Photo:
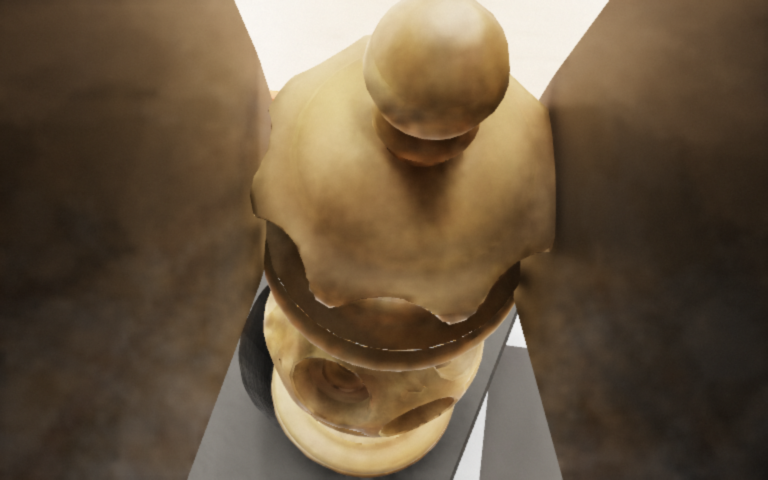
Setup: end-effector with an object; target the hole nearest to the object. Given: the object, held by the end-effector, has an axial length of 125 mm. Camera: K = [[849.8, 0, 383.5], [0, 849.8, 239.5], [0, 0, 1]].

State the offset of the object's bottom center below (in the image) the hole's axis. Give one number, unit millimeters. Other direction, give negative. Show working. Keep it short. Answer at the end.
Bottom at (364, 382), hole at (336, 346)
Gap along the axis ≈ 4.5 mm
Pushed straight in, it lands at (365, 386)
Its miss has a component of 39.8 px toward the bottom of the picture
Scale that way ≈ 4.82 px/mm
Offset = 39.8 / 4.82 = 8.3 mm
Answer: 8.3
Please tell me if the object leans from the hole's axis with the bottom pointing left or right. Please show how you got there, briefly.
Bottom at (364, 382)
50 mm back along its center line: (371, 323)
If it were straight, that would be at (342, 327)
The difference has a component of 28.5 px right
At about 6.93 px/mm, that's 28.5 / 6.93 = 4.1 mm
Its tail end leans asin(4.1 / 50) = 5° that way, so its bottom points left
Answer: left
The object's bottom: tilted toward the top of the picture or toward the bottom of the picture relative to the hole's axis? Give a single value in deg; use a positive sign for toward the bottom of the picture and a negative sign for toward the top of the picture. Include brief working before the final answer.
Bottom at (364, 382)
50 mm back along its center line: (371, 323)
If it were straight, that would be at (342, 327)
The difference has a component of 3.6 px toward the top of the picture
At about 6.8 px/mm, that's 3.6 / 6.8 = 0.5 mm
Its tail end leans asin(0.5 / 50) = 1° that way, so its bottom points toward the bottom of the picture
Answer: 1
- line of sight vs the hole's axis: 13°
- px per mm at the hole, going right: 4.8
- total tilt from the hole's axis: 5°
